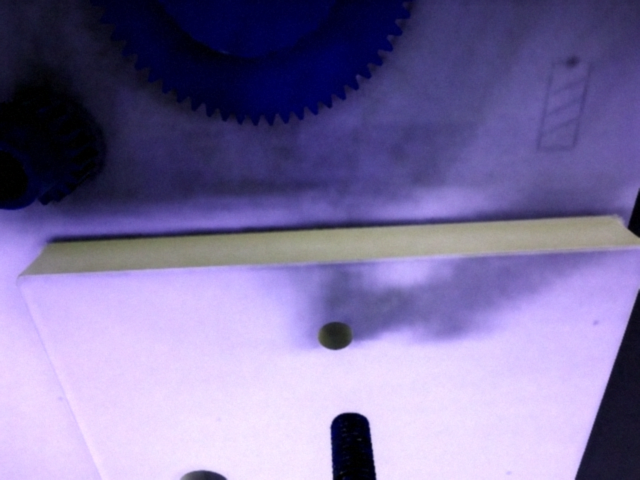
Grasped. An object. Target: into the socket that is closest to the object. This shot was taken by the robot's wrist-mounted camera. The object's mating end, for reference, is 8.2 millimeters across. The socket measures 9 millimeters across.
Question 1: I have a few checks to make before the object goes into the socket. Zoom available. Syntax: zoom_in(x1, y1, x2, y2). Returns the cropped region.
zoom_in(230, 270, 440, 480)
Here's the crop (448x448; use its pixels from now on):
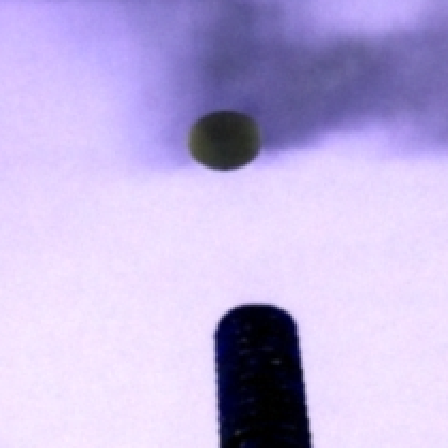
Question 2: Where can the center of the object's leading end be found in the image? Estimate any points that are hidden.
[255, 328]
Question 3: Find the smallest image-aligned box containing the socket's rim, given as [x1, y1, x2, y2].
[187, 112, 262, 170]
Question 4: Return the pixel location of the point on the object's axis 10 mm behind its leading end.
[262, 419]
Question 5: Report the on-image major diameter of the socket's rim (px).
75
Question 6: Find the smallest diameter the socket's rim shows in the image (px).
58
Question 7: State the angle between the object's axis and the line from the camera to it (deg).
50
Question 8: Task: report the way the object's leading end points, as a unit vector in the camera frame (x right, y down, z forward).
[0.00, -0.48, 0.88]
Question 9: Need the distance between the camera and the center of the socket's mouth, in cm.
12.2 cm
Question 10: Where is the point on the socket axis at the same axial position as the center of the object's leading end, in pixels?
[236, 309]
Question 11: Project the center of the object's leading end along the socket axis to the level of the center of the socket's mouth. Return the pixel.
[240, 159]
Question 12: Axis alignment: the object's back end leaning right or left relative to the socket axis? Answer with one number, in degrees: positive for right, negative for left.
-1
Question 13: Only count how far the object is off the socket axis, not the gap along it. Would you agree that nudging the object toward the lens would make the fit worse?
No
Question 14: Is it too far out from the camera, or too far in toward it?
Too far out from the camera, 2.9 mm.
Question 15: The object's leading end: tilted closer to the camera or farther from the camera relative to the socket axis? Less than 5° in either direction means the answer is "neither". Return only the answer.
neither
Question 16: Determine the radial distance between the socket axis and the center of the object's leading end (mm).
3.3
